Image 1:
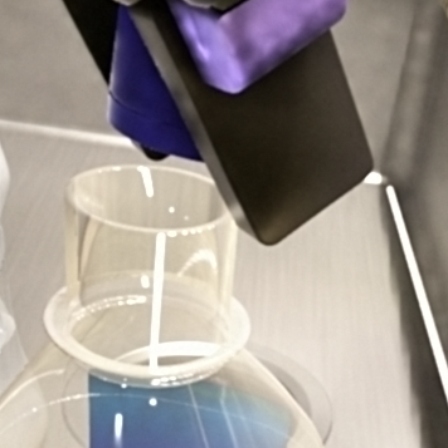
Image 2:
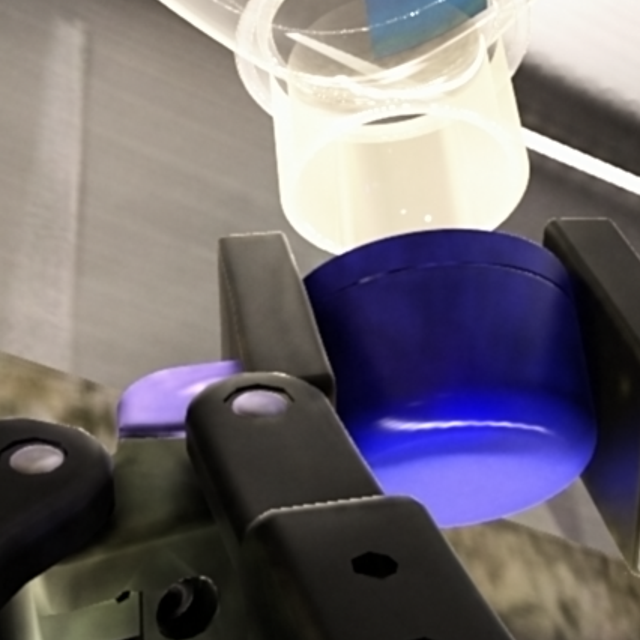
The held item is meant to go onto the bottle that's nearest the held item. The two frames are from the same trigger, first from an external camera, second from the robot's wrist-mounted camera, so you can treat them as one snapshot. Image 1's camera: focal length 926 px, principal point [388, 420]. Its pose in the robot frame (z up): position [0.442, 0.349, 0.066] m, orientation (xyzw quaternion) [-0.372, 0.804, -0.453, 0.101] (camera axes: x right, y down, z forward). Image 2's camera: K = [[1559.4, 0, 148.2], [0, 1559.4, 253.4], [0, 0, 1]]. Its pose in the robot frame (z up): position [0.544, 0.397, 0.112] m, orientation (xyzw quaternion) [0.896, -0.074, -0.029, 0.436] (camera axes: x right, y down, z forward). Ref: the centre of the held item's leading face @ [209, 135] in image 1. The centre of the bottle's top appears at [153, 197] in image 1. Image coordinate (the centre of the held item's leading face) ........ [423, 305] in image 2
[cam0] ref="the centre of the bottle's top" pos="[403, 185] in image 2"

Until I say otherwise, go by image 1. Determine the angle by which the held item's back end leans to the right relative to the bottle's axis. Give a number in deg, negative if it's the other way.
4

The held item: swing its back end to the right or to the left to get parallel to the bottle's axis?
left

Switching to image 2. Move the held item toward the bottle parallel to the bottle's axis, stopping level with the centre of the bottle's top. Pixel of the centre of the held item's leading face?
[414, 246]

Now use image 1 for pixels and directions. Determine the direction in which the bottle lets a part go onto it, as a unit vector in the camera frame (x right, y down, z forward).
[-0.17, 0.80, 0.57]

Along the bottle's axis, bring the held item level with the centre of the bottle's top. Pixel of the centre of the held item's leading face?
[206, 185]

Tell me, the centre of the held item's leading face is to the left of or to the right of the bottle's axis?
right

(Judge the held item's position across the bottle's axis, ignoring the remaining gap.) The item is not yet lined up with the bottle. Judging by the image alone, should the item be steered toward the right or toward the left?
Toward the left

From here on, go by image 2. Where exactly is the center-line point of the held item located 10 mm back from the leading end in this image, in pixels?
[437, 390]

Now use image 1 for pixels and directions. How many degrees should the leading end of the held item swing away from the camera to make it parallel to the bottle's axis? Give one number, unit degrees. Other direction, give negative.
4

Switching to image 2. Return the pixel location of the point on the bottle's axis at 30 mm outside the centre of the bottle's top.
[441, 437]

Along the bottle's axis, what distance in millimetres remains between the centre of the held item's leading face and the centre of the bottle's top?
7.9 mm

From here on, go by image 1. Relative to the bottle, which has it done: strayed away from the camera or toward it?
away

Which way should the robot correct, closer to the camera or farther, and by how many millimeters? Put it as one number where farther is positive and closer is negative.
-6.8 mm
